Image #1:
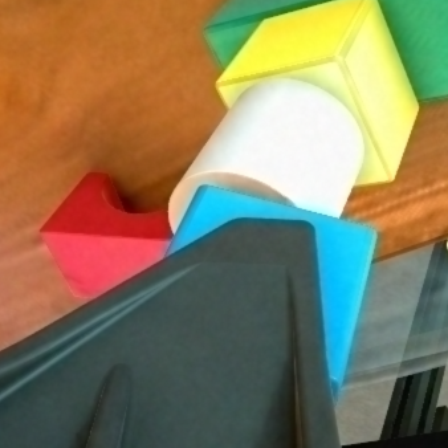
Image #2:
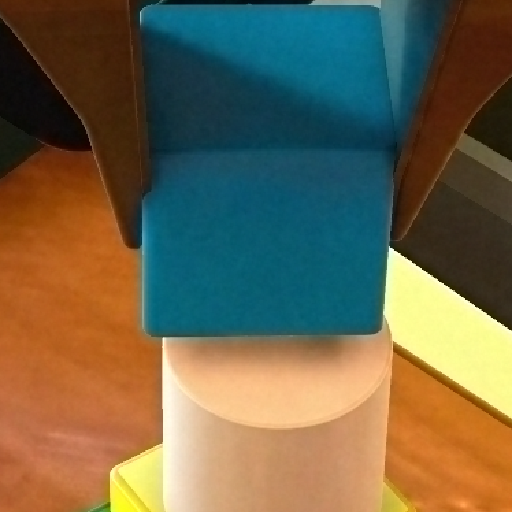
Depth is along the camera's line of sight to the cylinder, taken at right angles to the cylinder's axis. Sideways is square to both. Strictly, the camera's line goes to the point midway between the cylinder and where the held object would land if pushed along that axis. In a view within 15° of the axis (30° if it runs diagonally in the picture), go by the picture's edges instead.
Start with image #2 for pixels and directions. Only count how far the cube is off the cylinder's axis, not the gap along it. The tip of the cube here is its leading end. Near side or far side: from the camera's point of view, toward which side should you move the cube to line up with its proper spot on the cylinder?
Near side

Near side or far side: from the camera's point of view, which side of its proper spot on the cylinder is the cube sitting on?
Far side

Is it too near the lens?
No

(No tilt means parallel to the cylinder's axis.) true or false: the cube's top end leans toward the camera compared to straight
false

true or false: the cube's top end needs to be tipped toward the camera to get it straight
true

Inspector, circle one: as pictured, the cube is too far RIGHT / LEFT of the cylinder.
Left

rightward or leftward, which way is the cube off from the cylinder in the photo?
leftward
